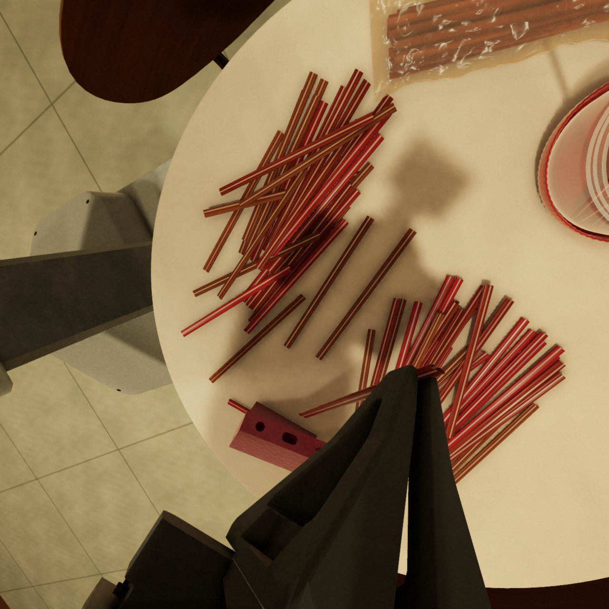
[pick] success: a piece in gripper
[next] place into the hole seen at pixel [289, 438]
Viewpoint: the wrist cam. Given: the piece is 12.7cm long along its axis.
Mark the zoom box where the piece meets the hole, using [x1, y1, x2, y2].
[240, 370, 340, 470]
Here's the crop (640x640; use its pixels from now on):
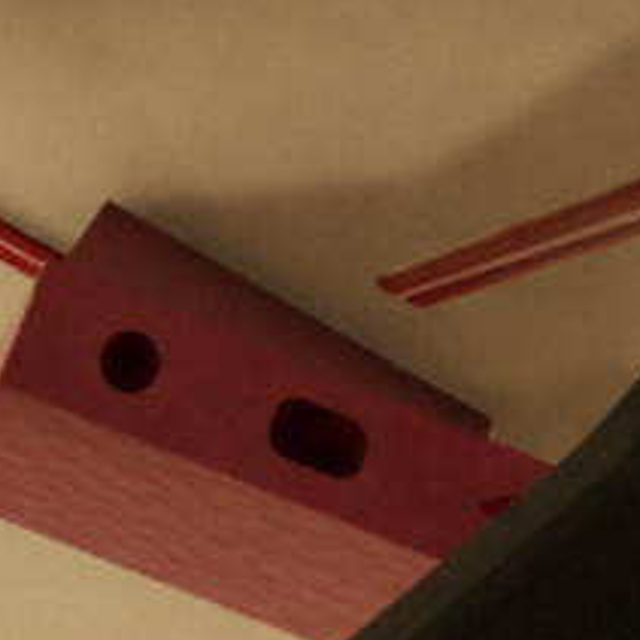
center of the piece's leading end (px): [403, 290]
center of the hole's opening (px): [318, 438]
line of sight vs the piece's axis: 21°
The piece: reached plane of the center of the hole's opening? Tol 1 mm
no
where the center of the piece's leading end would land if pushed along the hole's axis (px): [341, 347]
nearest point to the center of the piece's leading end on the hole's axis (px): [379, 387]
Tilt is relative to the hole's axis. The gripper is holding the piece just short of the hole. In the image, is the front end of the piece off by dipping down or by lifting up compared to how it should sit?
up
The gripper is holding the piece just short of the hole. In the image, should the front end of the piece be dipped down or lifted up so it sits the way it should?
down
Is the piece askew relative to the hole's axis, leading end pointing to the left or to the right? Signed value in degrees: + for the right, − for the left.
-3
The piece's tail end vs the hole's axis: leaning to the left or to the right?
right
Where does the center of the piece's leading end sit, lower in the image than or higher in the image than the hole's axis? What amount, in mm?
9.5 mm higher
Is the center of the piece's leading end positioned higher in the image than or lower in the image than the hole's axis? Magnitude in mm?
9.5 mm higher
